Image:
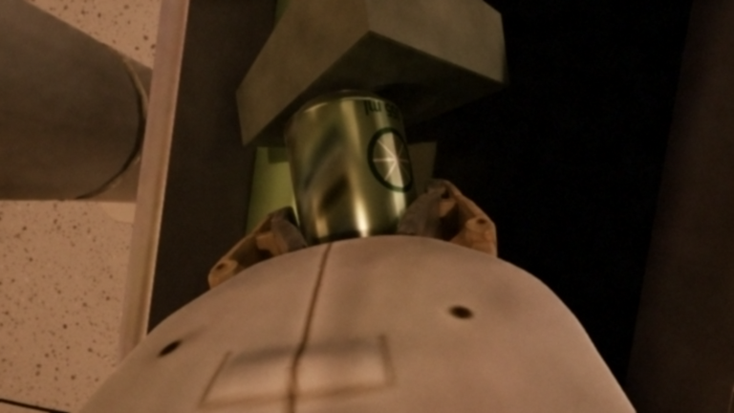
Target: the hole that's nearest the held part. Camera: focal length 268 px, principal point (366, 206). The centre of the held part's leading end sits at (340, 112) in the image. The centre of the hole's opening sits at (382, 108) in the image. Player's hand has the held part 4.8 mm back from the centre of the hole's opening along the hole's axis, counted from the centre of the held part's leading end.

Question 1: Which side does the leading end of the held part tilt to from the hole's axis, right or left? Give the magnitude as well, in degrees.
3 degrees left
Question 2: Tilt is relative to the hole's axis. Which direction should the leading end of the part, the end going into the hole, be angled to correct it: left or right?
right
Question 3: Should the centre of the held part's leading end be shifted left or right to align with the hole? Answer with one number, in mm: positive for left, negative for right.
-25
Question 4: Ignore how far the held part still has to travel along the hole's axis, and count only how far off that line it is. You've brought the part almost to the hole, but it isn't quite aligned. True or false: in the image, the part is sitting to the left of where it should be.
True
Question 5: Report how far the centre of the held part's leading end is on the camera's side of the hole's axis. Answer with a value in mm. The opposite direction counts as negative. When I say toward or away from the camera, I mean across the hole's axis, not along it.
18
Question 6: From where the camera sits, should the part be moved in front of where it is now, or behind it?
behind
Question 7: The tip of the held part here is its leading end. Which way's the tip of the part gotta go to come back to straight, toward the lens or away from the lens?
Toward
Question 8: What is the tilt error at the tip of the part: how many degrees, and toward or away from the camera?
5° away from the camera
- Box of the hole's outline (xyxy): [327, 83, 437, 125]
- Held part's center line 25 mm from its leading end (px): (348, 154)
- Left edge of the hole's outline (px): (328, 116)
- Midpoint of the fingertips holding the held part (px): (361, 202)
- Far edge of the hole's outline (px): (381, 123)
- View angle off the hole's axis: 71 degrees
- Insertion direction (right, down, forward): [-0.14, -0.99, -0.02]
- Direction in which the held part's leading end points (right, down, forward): [-0.18, -0.98, 0.08]
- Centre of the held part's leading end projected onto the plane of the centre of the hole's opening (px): (339, 103)
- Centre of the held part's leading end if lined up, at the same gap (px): (383, 115)
